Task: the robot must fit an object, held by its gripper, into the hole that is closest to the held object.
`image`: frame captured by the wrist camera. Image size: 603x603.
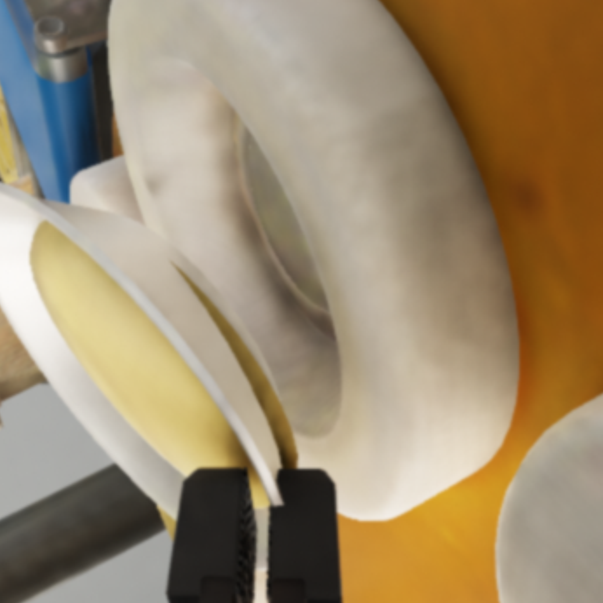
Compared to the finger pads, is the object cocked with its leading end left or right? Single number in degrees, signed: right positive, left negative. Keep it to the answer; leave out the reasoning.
41.5
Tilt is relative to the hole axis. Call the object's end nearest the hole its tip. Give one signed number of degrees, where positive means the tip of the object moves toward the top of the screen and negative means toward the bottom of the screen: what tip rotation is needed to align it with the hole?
-14.7
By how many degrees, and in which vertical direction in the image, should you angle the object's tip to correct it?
14.7° down
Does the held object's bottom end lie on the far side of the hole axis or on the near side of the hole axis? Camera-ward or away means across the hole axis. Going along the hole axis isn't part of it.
Near side
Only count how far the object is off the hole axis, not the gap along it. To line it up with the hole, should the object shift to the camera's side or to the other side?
the other side
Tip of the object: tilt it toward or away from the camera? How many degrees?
Toward, 8.3°
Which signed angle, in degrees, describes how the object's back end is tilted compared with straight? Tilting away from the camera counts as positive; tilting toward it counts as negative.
-8.3°
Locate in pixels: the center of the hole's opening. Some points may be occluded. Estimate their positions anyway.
(229, 255)
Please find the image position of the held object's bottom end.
(178, 330)
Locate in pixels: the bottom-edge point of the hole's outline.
(308, 438)
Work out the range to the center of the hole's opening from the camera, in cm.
15.0 cm
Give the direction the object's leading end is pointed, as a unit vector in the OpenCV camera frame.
[0.71, -0.56, 0.41]
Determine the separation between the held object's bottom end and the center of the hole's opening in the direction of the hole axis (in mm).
15.1 mm
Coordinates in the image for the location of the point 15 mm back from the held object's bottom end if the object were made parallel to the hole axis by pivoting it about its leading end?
(95, 366)
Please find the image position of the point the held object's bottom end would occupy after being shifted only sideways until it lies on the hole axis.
(152, 287)
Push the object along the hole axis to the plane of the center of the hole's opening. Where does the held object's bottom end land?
(258, 295)
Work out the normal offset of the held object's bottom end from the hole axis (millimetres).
10.2 mm
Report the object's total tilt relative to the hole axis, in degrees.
16.8°
